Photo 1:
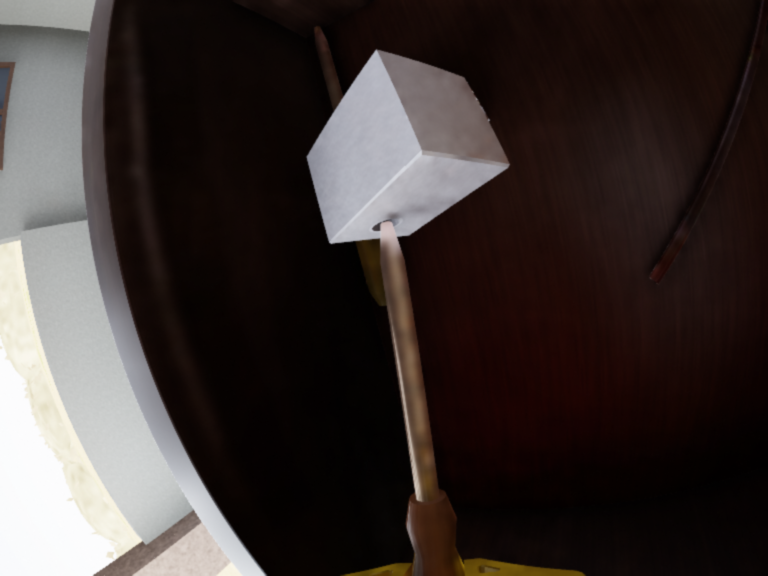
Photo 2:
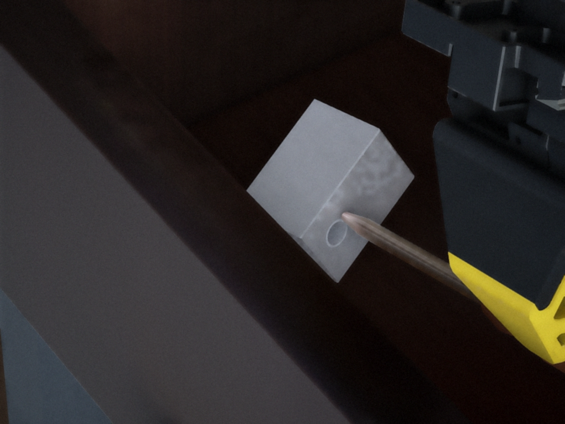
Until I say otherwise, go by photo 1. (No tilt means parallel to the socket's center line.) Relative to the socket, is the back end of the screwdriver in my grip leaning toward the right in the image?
No
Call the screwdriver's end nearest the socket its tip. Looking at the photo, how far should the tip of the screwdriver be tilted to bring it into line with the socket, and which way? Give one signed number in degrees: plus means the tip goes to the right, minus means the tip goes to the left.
-8°
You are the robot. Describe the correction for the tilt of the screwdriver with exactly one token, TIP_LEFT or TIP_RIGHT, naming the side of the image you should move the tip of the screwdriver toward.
TIP_LEFT
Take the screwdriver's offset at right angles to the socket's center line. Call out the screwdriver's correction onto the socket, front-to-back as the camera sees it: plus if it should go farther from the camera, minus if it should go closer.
+6 mm
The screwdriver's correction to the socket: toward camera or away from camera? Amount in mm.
Away from camera, 6 mm.
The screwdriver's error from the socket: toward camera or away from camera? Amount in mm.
Toward camera, 6 mm.
